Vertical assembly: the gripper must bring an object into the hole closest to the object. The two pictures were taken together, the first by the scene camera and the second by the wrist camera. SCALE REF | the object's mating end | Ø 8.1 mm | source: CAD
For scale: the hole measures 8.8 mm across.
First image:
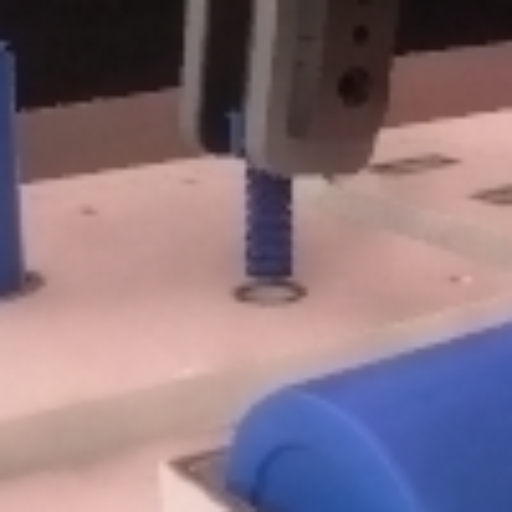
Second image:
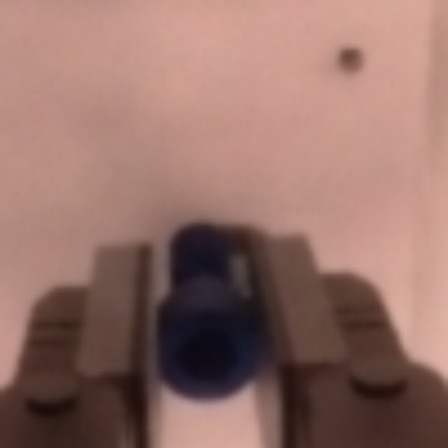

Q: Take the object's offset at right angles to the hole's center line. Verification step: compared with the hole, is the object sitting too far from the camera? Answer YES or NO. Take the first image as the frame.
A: YES
